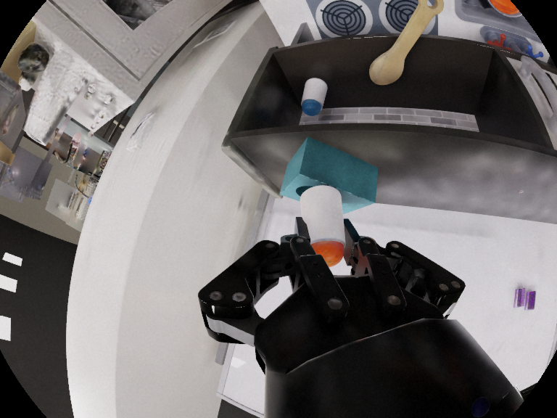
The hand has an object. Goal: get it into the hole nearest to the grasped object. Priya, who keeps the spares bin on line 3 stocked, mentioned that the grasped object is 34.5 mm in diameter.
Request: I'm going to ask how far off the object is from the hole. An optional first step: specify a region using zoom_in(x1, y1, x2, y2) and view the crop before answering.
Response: zoom_in(270, 170, 390, 290)
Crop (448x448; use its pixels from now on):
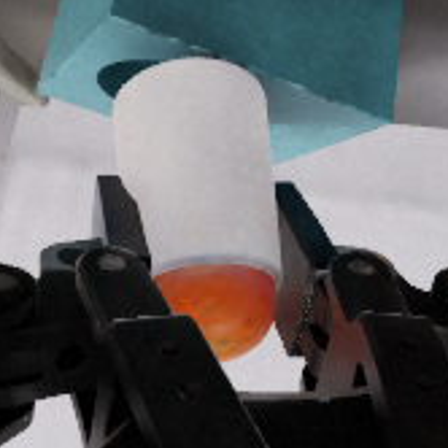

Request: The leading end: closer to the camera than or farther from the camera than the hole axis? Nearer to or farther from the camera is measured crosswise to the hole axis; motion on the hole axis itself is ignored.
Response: closer

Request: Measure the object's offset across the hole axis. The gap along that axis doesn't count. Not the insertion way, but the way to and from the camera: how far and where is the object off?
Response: 12 mm too close to the camera

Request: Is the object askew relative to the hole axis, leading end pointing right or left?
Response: left

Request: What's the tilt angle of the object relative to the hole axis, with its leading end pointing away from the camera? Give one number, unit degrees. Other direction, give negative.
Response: +16.6

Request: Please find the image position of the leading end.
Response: (188, 103)

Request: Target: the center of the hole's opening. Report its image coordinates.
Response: (172, 93)

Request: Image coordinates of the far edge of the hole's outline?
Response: (167, 119)

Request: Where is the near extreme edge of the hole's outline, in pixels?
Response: (177, 63)

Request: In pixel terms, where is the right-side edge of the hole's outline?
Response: (248, 109)

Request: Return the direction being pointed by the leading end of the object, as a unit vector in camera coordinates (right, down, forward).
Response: [0.03, -0.84, 0.55]

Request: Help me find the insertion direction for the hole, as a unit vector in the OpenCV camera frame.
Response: [0.24, -0.93, 0.26]

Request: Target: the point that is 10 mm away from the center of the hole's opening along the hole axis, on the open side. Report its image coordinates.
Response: (164, 132)

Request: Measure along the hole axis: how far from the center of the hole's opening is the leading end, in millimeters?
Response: 6 mm

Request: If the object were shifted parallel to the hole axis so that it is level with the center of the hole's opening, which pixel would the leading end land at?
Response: (193, 79)
